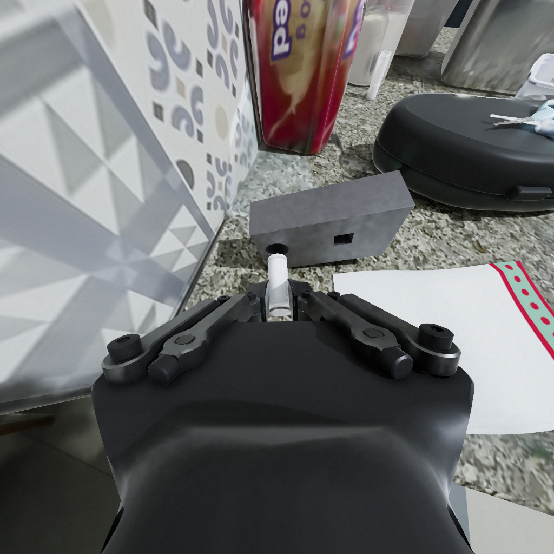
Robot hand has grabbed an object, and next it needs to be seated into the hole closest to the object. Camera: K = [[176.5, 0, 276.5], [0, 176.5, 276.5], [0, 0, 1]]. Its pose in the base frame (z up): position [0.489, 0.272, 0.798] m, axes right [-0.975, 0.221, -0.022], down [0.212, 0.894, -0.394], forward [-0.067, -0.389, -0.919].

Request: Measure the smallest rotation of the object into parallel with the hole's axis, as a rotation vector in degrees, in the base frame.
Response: [-9, 2, 0]
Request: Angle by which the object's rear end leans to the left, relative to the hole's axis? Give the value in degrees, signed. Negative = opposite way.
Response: 0
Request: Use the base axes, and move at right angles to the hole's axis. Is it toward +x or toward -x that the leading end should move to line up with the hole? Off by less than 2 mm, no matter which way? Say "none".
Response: none
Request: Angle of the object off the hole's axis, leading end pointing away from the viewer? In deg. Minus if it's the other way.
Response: +10
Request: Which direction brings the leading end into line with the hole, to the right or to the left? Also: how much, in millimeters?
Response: 0.0 mm
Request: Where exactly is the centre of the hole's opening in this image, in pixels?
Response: [276, 250]
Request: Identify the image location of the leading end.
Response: [277, 259]
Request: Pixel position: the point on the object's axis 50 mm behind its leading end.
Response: [280, 309]
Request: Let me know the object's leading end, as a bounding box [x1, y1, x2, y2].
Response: [267, 253, 287, 265]
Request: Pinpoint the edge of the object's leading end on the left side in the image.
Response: [267, 260]
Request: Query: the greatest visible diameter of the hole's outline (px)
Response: 24 px
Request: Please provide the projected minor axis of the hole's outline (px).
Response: 13 px
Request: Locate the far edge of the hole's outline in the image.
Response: [277, 256]
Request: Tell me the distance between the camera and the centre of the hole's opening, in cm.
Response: 17.2 cm
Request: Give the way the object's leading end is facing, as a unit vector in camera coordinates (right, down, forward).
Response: [-0.04, -0.84, 0.54]
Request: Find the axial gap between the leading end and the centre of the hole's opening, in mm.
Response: 9.8 mm
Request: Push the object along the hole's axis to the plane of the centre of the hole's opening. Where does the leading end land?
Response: [276, 250]
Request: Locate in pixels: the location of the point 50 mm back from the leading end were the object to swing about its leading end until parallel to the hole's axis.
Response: [280, 312]
